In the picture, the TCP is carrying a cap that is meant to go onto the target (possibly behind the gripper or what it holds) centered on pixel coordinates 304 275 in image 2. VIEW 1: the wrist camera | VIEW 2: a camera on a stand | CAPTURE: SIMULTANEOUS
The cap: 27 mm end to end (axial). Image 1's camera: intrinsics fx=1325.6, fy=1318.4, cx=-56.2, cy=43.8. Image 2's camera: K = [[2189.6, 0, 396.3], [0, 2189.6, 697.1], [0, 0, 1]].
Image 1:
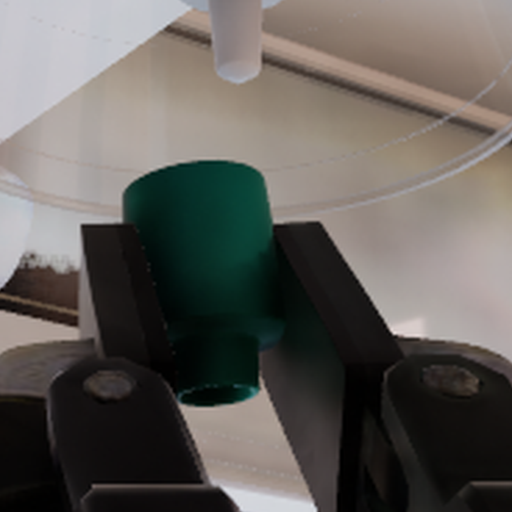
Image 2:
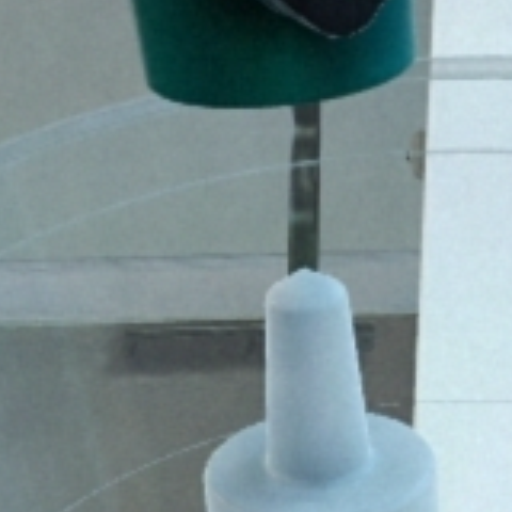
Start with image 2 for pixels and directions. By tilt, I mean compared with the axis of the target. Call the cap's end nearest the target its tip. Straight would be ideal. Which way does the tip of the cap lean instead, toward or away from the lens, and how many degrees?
Toward the lens, 3°

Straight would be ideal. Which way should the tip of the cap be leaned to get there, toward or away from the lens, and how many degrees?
Away from the lens, 3°

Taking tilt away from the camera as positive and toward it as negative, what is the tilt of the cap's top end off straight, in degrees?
+3°

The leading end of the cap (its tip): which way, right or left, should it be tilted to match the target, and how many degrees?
Left, 3°

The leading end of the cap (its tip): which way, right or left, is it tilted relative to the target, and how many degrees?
Right, 3°

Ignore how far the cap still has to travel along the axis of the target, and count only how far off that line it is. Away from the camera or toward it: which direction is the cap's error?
Toward the camera.

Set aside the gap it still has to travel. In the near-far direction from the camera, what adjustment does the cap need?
Move it farther from the camera.
